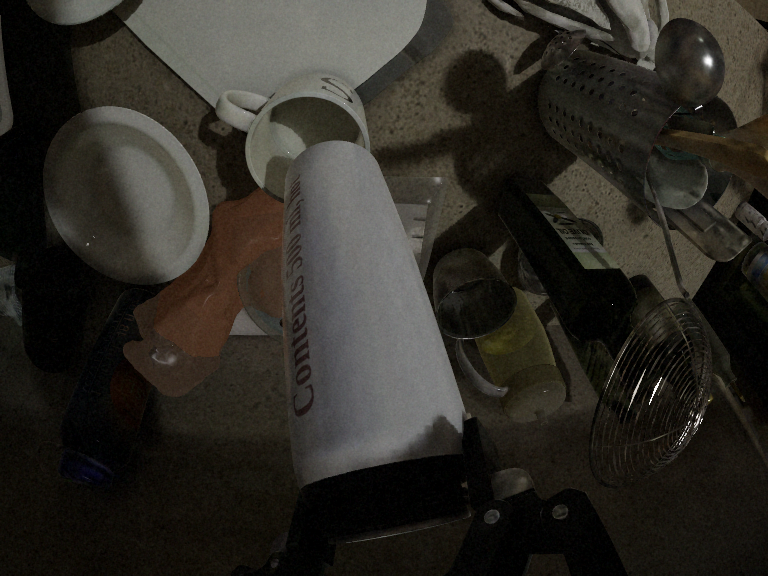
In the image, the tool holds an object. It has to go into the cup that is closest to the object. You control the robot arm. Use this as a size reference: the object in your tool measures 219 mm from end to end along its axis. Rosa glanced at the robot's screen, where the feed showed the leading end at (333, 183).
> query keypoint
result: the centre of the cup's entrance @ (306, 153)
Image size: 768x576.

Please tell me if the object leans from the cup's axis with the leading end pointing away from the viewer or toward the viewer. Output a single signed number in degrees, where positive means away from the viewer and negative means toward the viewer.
-7
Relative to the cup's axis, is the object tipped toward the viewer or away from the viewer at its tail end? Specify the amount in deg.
away, 7°
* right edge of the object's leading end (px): (380, 186)
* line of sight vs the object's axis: 34°
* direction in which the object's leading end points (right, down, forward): [-0.19, -0.76, 0.62]
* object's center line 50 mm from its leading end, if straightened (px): (331, 218)
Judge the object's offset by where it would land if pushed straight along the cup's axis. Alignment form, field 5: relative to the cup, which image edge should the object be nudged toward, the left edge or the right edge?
Left edge
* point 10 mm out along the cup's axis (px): (305, 158)
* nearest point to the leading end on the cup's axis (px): (304, 161)
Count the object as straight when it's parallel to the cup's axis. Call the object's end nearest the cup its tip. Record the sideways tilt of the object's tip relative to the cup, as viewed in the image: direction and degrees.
Left, 7°
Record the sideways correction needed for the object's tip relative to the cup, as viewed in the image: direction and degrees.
Right, 7°
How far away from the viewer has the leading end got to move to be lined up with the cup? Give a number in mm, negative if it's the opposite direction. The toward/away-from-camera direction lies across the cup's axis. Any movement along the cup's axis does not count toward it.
-14.0
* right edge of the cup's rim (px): (364, 161)
